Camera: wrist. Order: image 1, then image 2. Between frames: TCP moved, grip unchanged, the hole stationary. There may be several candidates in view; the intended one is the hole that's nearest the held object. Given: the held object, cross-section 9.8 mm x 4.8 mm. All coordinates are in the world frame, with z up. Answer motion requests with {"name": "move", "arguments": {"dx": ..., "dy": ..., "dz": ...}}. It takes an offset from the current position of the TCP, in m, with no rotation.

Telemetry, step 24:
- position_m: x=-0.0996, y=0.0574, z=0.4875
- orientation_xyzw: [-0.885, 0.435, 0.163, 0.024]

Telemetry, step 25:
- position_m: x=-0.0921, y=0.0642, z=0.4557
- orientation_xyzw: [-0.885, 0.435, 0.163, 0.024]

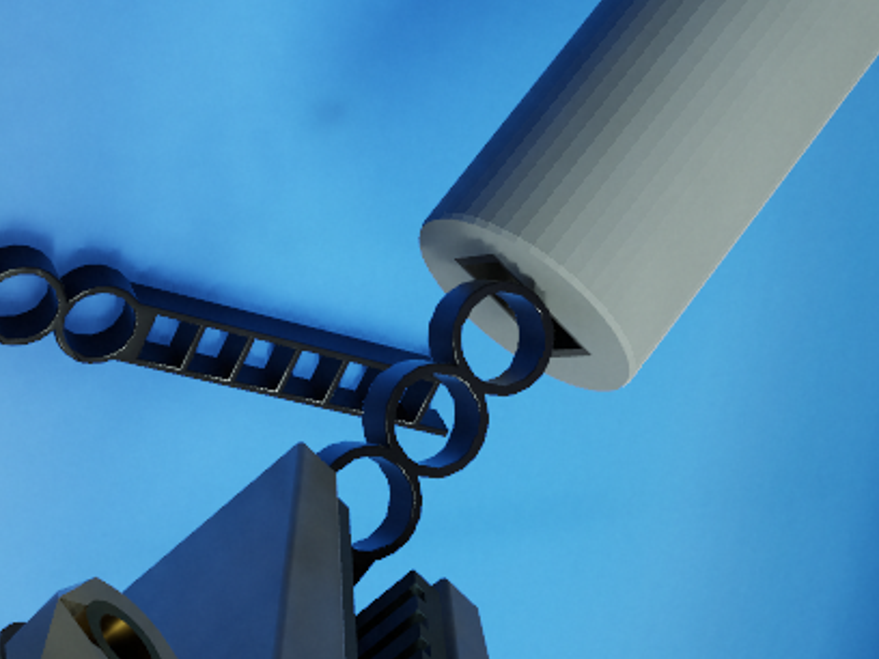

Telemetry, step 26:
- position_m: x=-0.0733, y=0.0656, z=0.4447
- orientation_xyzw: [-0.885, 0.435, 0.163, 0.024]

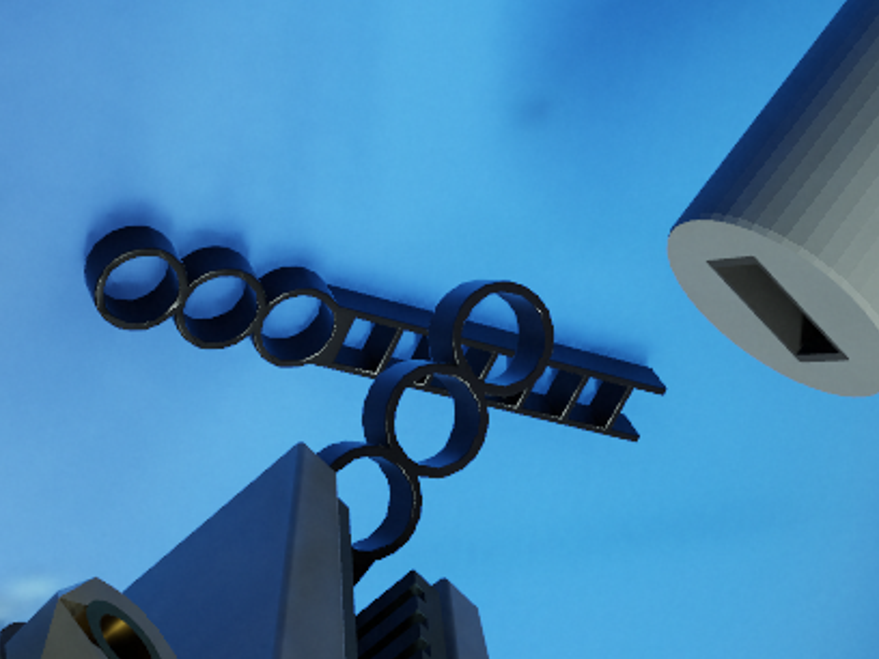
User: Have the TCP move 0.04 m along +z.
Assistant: {"name": "move", "arguments": {"dx": 0.0000, "dy": 0.0000, "dz": 0.0400}}
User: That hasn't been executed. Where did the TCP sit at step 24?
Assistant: x=-0.0996, y=0.0574, z=0.4875
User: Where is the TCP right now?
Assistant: x=-0.0733, y=0.0656, z=0.4447
